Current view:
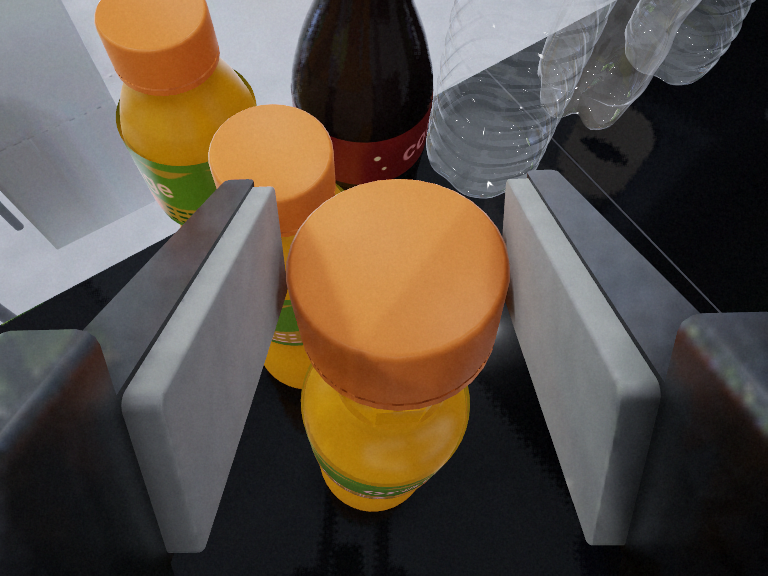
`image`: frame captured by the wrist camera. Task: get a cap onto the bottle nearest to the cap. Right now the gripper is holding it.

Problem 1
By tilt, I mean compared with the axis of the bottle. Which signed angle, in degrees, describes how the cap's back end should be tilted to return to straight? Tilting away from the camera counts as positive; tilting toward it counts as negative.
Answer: -7°
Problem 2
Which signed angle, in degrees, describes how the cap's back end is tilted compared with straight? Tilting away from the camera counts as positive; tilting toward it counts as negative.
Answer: +7°
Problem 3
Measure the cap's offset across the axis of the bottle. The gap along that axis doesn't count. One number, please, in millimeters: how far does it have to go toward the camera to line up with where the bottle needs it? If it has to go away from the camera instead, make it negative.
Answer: -5 mm
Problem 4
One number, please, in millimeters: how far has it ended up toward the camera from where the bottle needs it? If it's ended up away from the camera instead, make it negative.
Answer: +5 mm
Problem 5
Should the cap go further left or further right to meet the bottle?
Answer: right
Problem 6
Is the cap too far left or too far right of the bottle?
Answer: left
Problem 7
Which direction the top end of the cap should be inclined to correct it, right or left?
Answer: It should be inclined to the right.
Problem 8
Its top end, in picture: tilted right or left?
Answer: left
